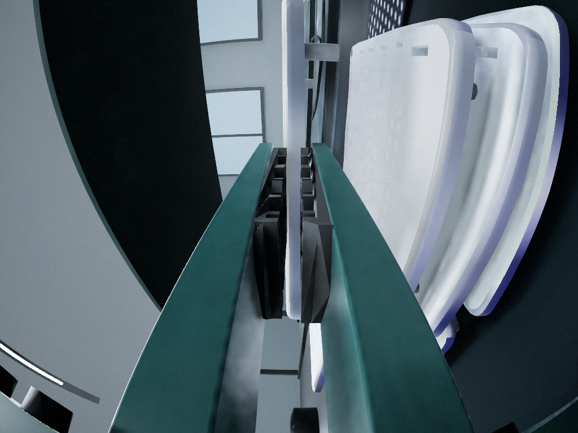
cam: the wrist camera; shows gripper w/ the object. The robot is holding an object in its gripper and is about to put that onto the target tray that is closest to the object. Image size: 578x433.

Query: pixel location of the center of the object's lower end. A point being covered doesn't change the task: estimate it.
(321, 152)
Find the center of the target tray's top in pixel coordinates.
(368, 156)
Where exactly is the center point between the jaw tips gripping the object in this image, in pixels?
(292, 181)
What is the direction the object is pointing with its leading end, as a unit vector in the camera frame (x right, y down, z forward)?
[1.00, -0.01, 0.00]
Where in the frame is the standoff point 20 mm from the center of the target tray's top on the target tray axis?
(326, 154)
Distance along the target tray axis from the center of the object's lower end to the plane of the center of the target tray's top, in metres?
0.0213 m
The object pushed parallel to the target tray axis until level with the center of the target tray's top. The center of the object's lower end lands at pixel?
(363, 154)
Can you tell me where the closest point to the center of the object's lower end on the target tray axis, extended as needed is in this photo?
(324, 154)
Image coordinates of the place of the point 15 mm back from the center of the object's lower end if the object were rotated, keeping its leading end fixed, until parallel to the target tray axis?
(291, 152)
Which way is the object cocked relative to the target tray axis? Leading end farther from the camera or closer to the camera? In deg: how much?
farther, 1°
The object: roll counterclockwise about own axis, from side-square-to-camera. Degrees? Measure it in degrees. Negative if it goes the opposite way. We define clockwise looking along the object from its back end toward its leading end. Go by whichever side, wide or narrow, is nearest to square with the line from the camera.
-8
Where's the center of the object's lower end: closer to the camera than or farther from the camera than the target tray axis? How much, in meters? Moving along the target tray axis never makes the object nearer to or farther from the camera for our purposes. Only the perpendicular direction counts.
farther, 0.0098 m
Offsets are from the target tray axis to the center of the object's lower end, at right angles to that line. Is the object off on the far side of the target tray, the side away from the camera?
Yes
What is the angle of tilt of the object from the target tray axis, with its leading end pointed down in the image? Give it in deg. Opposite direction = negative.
-1
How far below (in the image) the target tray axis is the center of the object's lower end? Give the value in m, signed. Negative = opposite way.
-0.0008
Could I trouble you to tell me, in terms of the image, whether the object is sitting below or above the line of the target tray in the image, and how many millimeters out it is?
Above, 0.8 mm
